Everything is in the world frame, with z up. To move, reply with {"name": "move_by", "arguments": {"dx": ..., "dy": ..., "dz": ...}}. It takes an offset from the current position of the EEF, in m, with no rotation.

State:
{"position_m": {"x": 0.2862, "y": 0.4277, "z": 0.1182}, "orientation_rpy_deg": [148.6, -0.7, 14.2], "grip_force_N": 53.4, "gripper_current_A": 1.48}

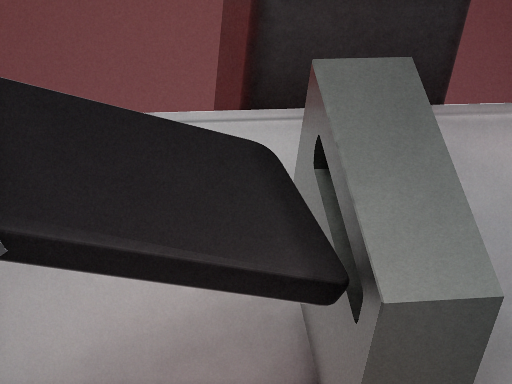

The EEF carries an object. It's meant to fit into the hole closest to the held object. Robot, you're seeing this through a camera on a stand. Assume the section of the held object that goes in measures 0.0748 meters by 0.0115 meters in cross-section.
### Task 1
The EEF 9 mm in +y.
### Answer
{"name": "move_by", "arguments": {"dx": 0.0000, "dy": 0.0090, "dz": 0.0000}}
